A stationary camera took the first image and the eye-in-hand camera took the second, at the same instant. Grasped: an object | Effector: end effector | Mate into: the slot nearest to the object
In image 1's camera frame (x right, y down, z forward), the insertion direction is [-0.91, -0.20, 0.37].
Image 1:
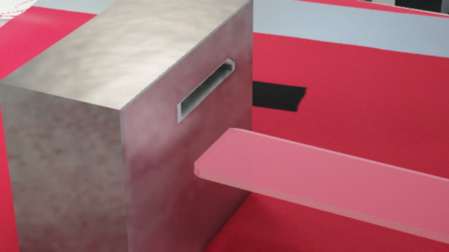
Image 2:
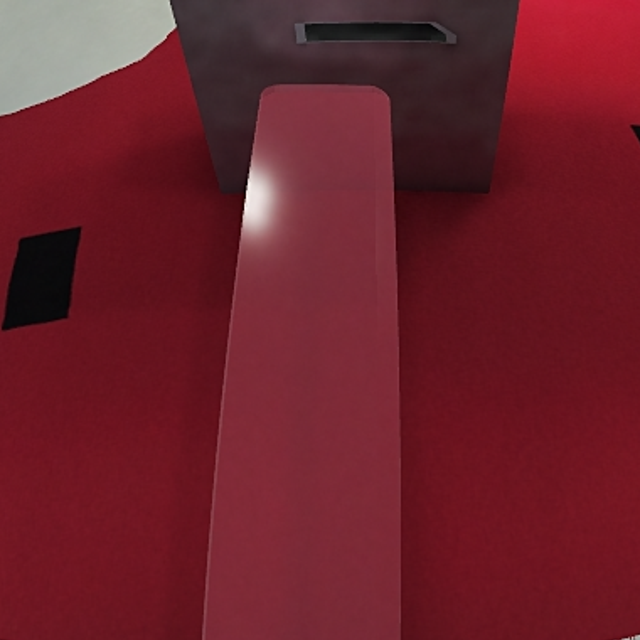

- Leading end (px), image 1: (212, 147)
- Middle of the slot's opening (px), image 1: (207, 86)
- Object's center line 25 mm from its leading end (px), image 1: (286, 166)
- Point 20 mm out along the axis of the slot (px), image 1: (264, 97)
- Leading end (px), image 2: (325, 88)
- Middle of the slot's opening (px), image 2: (376, 31)
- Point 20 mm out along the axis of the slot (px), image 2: (376, 70)
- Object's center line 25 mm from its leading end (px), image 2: (322, 146)
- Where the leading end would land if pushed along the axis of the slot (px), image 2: (327, 72)
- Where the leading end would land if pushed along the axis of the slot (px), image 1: (189, 142)
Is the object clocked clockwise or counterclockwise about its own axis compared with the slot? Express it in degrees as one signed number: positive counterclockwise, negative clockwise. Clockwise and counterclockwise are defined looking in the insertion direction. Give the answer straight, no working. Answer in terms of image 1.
-3
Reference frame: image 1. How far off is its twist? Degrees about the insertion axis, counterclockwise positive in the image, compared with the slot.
-3
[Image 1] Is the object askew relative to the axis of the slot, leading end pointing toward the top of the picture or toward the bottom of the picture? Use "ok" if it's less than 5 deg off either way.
ok
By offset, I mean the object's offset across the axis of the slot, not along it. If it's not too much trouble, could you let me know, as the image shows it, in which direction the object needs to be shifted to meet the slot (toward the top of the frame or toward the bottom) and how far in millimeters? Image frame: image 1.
Toward the top of the frame, 19.1 mm
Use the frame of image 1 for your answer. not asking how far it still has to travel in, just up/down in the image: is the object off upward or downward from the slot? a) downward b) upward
a
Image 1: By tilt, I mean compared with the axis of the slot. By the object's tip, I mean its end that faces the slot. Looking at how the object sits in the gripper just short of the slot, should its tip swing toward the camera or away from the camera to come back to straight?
Its tip should swing 2° away from the camera.
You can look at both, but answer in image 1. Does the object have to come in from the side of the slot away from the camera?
No
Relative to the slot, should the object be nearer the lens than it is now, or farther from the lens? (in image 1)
Farther
